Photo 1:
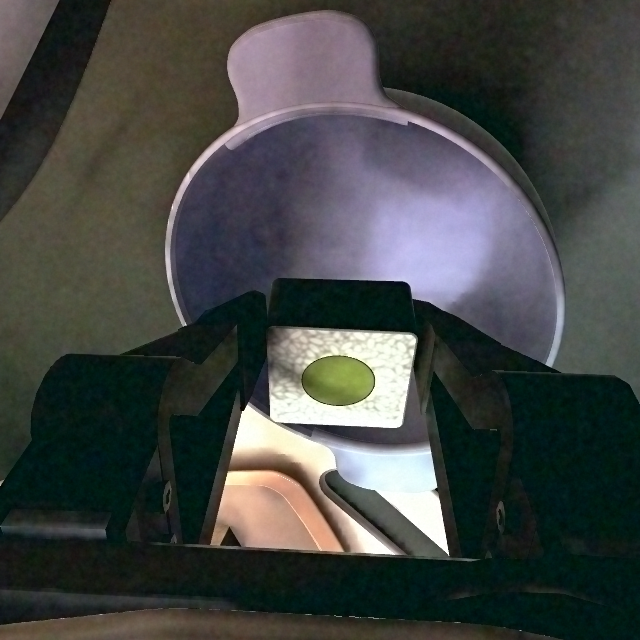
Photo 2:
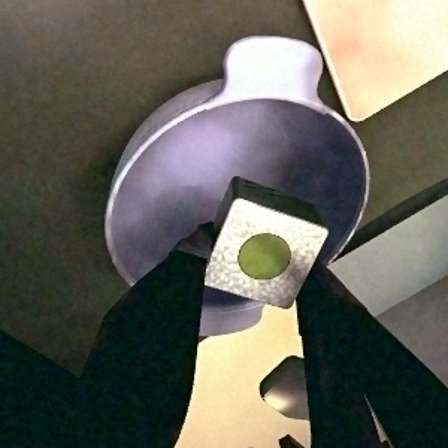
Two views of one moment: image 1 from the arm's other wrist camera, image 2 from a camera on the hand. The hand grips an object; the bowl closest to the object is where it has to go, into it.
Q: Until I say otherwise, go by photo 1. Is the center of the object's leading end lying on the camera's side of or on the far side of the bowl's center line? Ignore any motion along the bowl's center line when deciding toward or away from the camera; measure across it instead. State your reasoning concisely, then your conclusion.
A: Photo 1: leading end at [339, 327], bowl at [348, 308]
Photo 2: leading end at [257, 226], bowl at [249, 220]
Let g be the gap along the axis, d the offset away from photo 1's camera, and s the offset to the right in photo 1
s ≈ 0.2 mm
In photo 1 it looks 6.0 mm out along the axis: 0.59 g + 0.81 d = 6.0
In photo 2 it looks 3.6 mm out along the axis: 0.7 g - 0.37 d - 0.62 s = 3.6
Solving: g = 6.7 mm, d = 2.6 mm
=> far side

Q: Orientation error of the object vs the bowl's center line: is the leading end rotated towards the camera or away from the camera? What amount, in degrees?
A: towards, 2°

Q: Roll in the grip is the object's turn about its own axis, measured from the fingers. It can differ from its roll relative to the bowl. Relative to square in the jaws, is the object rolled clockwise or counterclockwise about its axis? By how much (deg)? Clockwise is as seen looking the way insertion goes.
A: clockwise, 1°

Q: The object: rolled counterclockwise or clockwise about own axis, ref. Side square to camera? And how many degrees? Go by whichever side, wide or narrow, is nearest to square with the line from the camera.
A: clockwise, 2°

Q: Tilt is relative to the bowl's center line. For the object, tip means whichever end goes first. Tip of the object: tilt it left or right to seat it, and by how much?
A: Right by 16°

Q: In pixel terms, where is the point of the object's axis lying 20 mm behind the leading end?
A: [339, 378]

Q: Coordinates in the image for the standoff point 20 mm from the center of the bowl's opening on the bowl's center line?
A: [329, 347]

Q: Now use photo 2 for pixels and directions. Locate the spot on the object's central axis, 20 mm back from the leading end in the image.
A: [263, 255]

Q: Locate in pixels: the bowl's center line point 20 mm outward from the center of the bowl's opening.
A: [263, 254]

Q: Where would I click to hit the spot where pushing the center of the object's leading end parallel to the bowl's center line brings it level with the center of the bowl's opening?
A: [253, 216]

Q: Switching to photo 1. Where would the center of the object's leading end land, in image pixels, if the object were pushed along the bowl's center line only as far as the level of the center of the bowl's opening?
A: [345, 315]

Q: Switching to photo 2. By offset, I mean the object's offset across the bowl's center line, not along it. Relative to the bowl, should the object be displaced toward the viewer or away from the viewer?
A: Away from the viewer

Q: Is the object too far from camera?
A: No

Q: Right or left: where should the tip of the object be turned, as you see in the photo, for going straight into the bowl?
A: left
